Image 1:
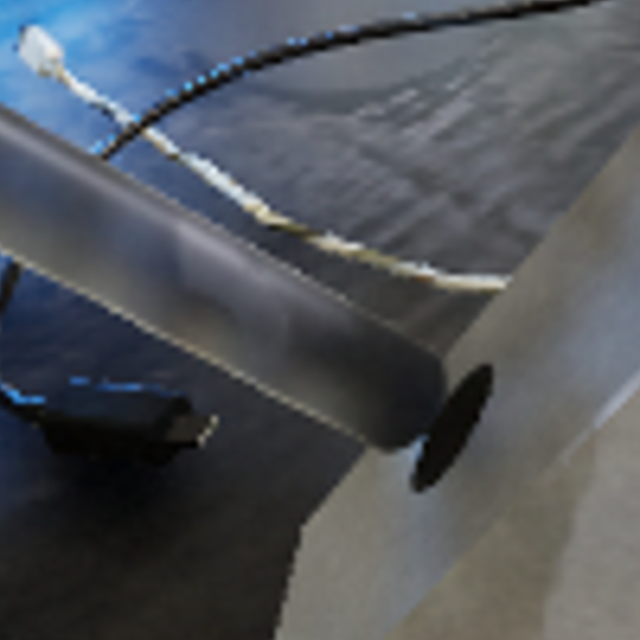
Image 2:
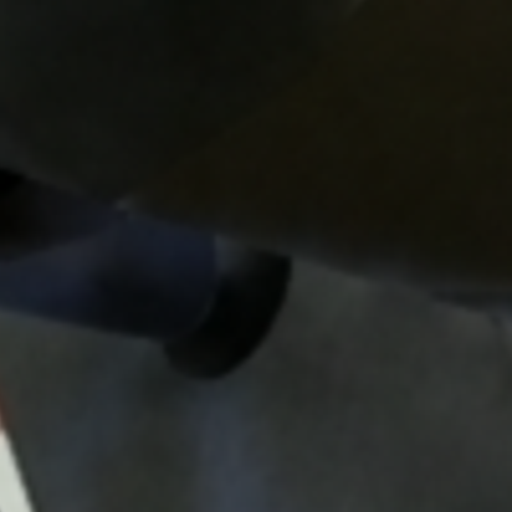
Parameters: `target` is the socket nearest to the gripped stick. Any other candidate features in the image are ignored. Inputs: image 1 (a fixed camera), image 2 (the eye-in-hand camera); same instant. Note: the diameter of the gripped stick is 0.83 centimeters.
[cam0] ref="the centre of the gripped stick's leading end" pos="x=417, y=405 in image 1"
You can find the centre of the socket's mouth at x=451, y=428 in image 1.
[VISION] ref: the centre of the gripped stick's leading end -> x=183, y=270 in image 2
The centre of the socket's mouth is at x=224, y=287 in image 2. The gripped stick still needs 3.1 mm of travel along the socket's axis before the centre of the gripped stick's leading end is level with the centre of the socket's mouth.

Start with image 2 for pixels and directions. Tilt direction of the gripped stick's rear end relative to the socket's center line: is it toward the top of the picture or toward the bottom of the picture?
down
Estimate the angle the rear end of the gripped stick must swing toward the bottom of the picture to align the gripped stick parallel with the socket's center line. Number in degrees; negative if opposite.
-12.6
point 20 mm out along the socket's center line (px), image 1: x=216, y=289
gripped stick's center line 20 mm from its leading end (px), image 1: x=186, y=279
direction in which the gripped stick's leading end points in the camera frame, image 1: [0.80, 0.35, 0.49]
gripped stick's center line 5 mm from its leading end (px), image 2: x=110, y=255
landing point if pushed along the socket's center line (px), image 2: x=225, y=291
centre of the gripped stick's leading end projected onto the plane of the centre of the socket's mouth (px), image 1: x=453, y=427
